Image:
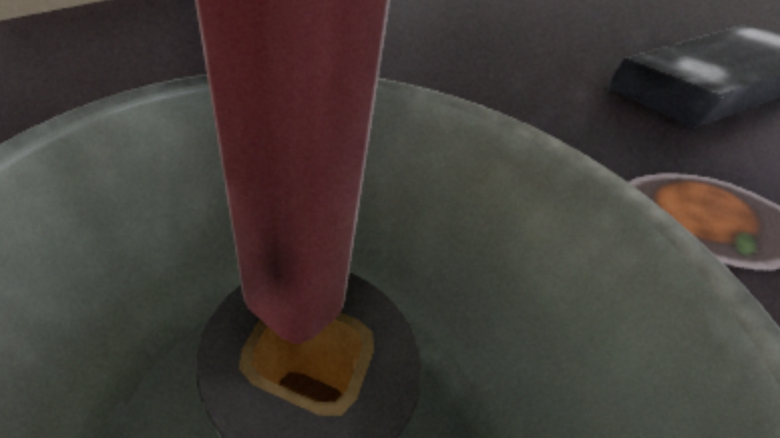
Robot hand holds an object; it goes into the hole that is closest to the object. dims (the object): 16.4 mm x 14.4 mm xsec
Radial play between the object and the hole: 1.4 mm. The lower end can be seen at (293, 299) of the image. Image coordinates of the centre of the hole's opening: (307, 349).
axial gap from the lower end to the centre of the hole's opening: 9.9 mm
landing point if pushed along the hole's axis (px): (294, 326)

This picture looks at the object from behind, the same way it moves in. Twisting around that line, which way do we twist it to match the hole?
Counterclockwise.

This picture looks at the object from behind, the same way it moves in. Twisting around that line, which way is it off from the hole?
Clockwise.

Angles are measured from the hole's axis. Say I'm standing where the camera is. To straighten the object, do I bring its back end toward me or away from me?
Toward

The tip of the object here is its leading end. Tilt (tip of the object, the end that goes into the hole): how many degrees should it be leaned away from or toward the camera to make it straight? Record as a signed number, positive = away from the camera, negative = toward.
3°

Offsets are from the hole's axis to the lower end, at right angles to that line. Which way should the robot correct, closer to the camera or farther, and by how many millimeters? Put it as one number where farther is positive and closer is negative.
-5.1 mm
